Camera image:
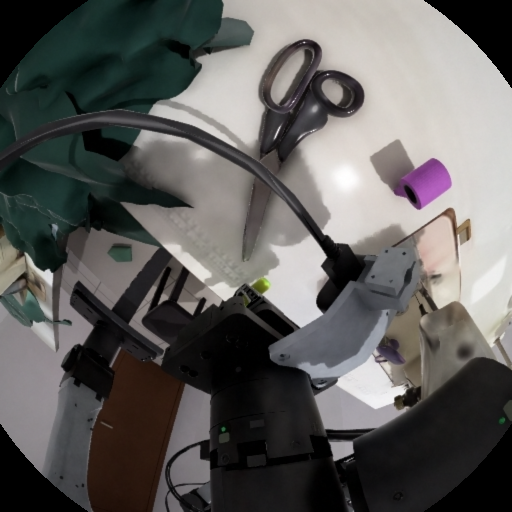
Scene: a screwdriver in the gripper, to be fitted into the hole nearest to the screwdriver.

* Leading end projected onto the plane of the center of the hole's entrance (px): (407, 193)
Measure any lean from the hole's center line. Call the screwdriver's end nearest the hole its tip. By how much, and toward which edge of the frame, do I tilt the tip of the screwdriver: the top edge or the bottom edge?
9° toward the bottom edge
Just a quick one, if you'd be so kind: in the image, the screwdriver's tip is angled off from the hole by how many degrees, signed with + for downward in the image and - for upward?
-9°
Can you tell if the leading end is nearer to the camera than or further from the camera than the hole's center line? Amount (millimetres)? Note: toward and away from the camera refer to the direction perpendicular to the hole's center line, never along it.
Unclear from this view: somewhere between 2 mm nearer and 8 mm further. A closer look or another angle would help.
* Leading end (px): (268, 280)
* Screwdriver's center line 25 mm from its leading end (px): (248, 296)
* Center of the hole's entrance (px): (410, 194)
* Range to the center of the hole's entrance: 17.8 cm
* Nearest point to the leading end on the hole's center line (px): (267, 283)
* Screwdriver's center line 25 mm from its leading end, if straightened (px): (247, 292)
